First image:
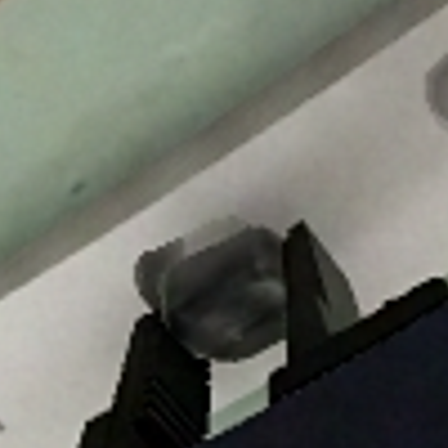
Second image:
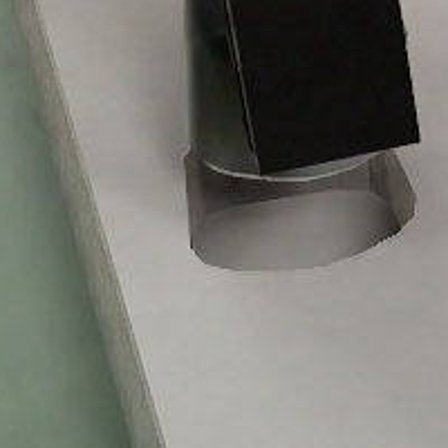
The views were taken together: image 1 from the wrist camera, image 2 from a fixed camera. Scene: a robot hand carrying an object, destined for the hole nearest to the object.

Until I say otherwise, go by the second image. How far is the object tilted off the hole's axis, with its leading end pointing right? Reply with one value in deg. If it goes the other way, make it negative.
-8
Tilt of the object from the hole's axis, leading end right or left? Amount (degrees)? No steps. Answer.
8° left
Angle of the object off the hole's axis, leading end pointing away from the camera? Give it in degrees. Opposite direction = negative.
-2
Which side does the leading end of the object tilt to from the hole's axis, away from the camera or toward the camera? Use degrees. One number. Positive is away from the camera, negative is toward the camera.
-2
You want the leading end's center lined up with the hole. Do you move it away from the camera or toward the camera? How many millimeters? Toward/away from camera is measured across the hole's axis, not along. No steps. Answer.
5.6 mm toward
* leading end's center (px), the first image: [230, 275]
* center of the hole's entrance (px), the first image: [206, 276]
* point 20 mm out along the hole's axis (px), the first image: [206, 332]
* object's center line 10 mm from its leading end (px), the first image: [236, 307]
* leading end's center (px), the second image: [281, 125]
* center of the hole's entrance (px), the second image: [292, 193]
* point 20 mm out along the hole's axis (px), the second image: [276, 16]
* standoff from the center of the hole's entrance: 4.6 mm
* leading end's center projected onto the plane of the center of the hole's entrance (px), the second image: [285, 164]
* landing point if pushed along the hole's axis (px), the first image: [230, 263]
